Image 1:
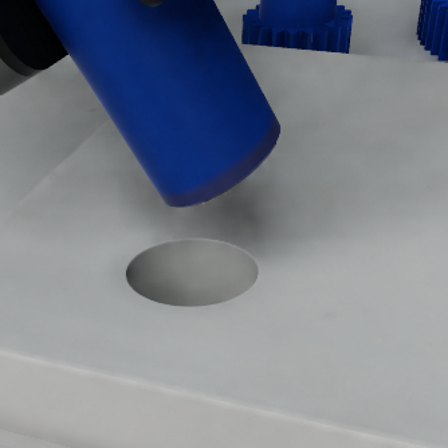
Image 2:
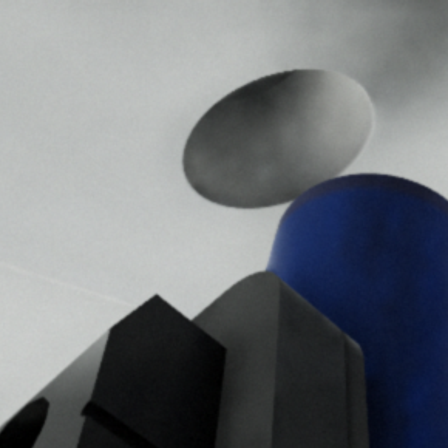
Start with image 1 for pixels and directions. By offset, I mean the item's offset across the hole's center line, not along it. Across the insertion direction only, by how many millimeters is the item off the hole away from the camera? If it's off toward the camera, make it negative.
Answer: +2 mm
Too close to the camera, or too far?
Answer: Too far.
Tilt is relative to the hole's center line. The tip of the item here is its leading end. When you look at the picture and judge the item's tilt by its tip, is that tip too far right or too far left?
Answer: The tip is too far right.
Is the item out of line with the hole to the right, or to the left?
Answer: right
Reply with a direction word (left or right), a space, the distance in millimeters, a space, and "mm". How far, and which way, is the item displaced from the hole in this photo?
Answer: right 4 mm
